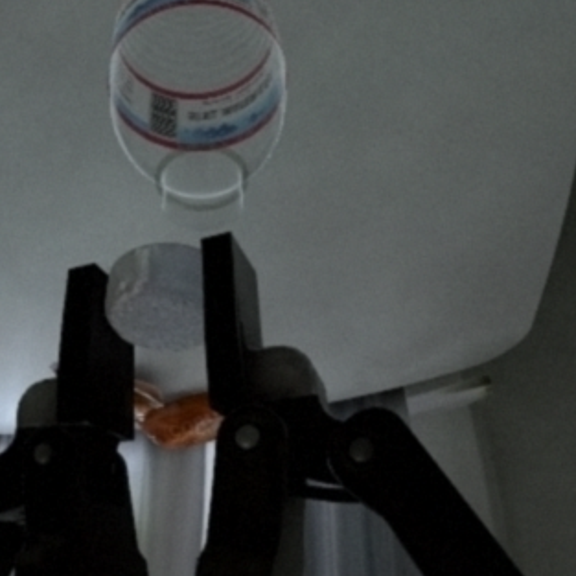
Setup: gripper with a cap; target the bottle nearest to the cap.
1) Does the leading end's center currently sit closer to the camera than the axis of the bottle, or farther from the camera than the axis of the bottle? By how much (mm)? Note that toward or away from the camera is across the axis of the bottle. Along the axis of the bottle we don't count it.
Closer, 6.6 mm
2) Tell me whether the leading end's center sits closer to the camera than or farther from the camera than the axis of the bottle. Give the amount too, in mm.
Closer, 6.6 mm
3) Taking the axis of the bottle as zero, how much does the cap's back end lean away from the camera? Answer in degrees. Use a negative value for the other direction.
-6
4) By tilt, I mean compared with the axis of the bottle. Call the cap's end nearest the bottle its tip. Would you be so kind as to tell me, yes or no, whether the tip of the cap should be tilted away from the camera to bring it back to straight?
No
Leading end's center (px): (168, 282)
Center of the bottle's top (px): (203, 206)
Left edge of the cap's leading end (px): (109, 280)
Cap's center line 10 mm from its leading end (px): (166, 315)
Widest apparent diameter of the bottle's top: 80 px
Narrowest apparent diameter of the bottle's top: 52 px
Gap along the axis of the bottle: 29.6 mm
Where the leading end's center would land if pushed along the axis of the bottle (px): (170, 191)
